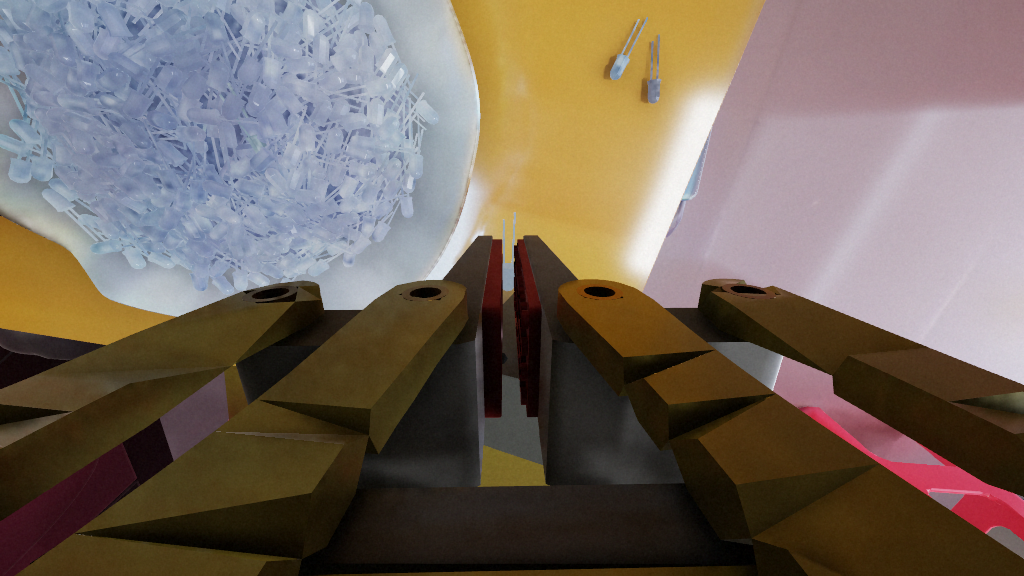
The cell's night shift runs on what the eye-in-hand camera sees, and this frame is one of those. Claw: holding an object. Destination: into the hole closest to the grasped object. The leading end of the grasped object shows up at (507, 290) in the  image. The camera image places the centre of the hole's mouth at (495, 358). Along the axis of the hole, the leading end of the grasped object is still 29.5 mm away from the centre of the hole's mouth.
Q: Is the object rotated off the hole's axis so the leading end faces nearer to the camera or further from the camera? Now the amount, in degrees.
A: Further, 1 degree

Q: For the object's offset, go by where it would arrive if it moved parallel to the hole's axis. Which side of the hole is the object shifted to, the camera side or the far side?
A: The camera side, 4.8 mm.

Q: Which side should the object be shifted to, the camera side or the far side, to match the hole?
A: The far side, 4.8 mm.

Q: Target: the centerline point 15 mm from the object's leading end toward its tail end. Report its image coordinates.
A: (508, 245)

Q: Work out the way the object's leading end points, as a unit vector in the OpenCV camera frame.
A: [-0.03, 0.92, 0.40]

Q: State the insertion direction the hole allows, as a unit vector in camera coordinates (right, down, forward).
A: [-0.02, 0.92, 0.39]

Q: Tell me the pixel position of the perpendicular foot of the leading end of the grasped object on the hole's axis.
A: (495, 284)

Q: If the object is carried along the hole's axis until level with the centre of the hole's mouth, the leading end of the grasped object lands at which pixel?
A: (505, 366)
